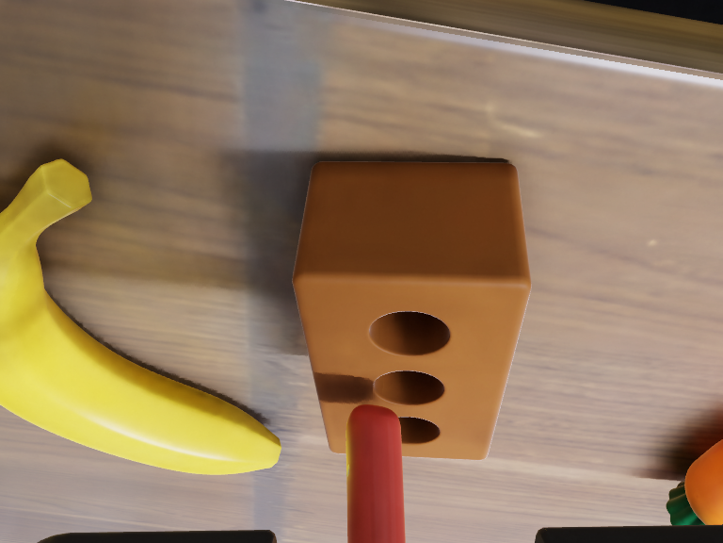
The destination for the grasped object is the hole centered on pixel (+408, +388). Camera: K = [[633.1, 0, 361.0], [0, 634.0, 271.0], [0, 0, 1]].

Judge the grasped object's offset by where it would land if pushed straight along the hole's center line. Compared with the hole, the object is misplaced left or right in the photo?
Left

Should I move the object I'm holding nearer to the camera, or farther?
I should move it nearer.

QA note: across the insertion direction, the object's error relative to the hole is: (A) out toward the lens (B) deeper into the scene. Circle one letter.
B
